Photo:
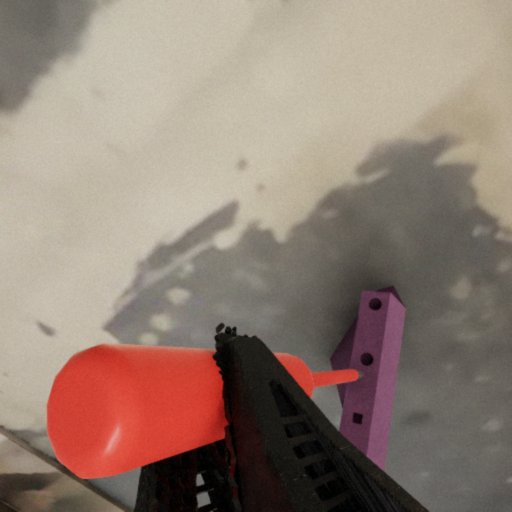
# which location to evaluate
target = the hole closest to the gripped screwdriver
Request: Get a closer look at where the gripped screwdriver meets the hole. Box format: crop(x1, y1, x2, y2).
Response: crop(290, 340, 390, 440)
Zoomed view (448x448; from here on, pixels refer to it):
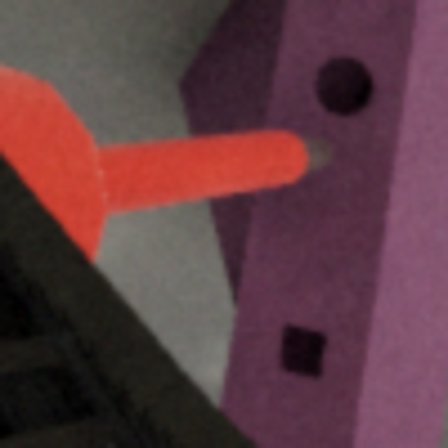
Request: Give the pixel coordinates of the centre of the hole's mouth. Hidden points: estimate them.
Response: x=343, y=86
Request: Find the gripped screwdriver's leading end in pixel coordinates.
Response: x=319, y=152
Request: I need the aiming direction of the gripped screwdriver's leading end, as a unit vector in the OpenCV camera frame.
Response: [0.50, 0.19, 0.84]
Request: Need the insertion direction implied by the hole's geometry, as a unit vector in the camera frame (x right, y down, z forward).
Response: [0.52, 0.35, 0.78]
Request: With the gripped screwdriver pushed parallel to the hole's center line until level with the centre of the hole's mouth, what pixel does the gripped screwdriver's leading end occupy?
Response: x=336, y=159
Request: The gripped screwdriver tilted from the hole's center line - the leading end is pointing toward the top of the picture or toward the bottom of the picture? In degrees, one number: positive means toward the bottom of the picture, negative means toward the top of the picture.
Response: -8
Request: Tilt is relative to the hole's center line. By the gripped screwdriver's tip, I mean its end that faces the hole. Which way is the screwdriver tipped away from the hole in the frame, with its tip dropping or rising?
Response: rising
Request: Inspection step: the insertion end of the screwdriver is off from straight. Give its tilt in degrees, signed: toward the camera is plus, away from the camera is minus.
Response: -5°
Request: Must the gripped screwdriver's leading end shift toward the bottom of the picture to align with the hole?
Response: No
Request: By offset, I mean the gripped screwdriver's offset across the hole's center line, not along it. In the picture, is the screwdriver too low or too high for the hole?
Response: It's too low in the picture.
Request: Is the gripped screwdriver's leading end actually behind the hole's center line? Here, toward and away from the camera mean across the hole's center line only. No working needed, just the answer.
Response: No
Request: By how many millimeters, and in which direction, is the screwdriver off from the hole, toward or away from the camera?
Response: 2.6 mm toward the camera
